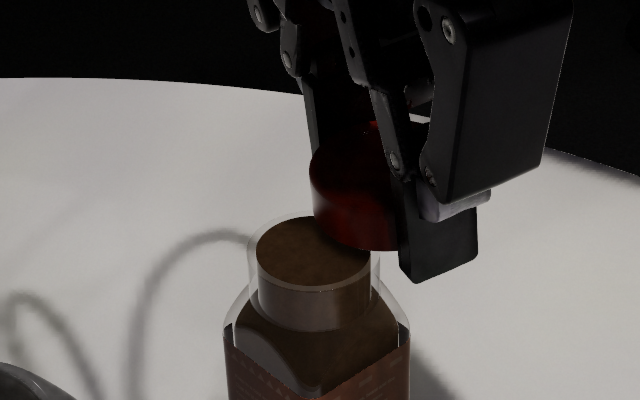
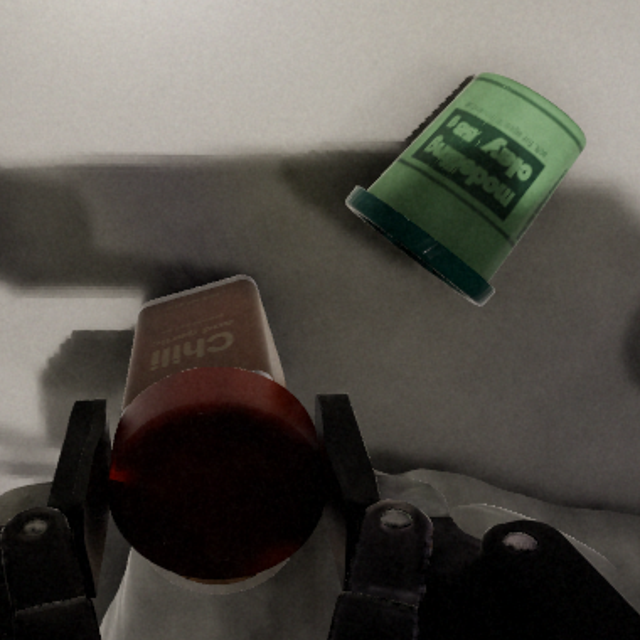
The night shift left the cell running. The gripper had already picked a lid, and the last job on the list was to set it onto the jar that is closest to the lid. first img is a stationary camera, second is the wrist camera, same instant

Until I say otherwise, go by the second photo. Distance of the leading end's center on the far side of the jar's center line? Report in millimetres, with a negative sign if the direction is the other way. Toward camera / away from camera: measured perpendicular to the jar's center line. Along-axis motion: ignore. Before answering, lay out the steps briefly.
The second photo: leading end at x=215, y=453, jar at x=217, y=528
The first photo: leading end at x=389, y=203, jar at x=313, y=249
Let g be the gap along the axis, d the offset away from the second photo's camera, and s the offset to the right in the second photo
s ≈ -0.1 mm
In the second photo it looks -15.3 mm out along the axis: 0.59 g + 0.81 d = -15.3
In the first photo it looks 12.4 mm out along the axis: 0.8 g - 0.26 d - 0.55 s = 12.4
Solving: g = 7.5 mm, d = -24.4 mm
Answer: -24.4
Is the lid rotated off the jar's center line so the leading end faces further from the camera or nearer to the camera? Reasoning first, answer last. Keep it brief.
If it were straight, the lid would be seen about 32° from end-on
It's seen about 36° from end-on
Its tail end leans 36 - 32 = 4° further from the camera, so its leading end points nearer to the camera
Answer: nearer
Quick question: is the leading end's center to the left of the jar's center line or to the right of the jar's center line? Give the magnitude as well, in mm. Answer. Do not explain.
left, 0.1 mm
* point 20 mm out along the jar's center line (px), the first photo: x=311, y=191
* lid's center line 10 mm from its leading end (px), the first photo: x=387, y=175
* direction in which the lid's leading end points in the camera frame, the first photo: [0.10, 0.80, 0.60]
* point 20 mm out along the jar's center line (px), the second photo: x=219, y=587
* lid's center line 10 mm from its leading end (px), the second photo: x=215, y=483
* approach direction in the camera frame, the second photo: [0.04, -0.31, 0.95]
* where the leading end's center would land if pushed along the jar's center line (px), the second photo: x=214, y=435
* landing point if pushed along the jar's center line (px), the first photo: x=389, y=224
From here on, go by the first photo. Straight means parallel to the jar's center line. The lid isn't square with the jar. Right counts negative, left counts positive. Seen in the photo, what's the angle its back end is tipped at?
4°
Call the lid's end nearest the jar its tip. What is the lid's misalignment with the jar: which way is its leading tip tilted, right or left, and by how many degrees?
Right, 4 degrees
